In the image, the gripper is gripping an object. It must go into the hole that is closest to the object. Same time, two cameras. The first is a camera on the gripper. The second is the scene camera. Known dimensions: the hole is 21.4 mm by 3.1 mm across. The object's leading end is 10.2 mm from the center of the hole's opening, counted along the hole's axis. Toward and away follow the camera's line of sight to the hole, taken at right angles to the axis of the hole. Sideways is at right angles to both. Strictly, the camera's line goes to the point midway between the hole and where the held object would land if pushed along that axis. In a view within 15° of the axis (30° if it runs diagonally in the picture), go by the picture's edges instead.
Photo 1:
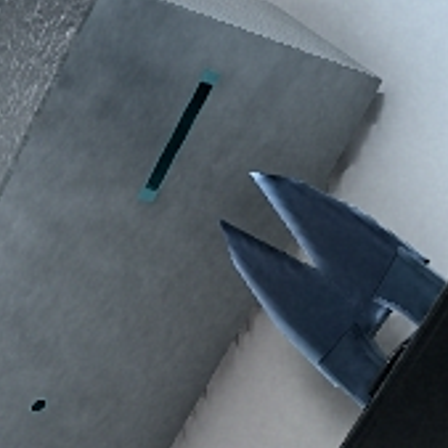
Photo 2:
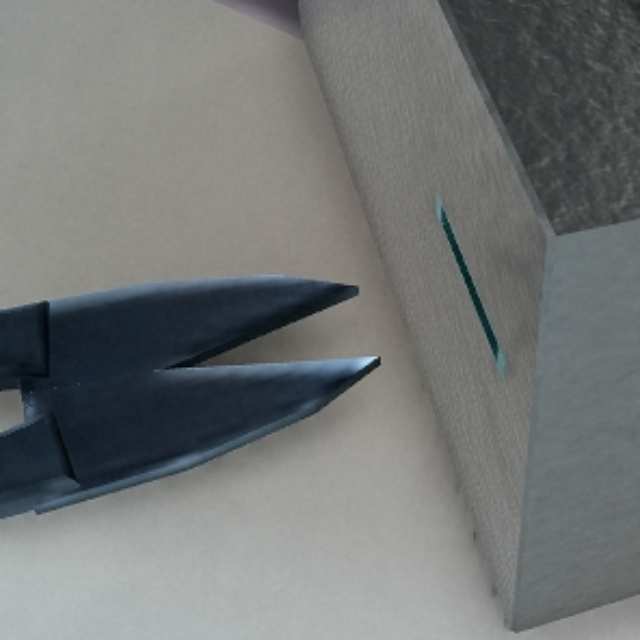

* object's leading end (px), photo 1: (236, 195)
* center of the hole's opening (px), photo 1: (178, 137)
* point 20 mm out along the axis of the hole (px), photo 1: (246, 201)
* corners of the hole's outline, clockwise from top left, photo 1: (200, 81), (213, 85), (157, 190), (143, 188)
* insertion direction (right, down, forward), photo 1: [-0.65, -0.45, 0.62]
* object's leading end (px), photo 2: (369, 325)
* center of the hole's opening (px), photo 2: (468, 281)
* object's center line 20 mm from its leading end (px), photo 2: (186, 369)
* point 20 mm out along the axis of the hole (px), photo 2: (282, 320)
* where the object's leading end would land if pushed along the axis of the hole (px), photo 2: (457, 306)
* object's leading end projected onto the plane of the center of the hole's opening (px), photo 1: (203, 164)
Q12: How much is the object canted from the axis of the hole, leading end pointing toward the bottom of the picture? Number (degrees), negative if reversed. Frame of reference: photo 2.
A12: -1
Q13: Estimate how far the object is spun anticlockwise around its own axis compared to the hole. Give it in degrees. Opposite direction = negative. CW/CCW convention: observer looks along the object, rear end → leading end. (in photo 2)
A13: -7
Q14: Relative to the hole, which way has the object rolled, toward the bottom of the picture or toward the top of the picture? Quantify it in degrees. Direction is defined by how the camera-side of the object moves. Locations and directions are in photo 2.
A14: 7° down
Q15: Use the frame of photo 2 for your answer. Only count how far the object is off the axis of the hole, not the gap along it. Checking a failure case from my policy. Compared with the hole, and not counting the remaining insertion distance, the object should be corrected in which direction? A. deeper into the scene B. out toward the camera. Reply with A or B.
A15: B
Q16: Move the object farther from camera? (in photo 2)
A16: No
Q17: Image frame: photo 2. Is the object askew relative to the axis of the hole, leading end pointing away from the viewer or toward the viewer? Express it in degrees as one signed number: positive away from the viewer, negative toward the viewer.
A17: -1
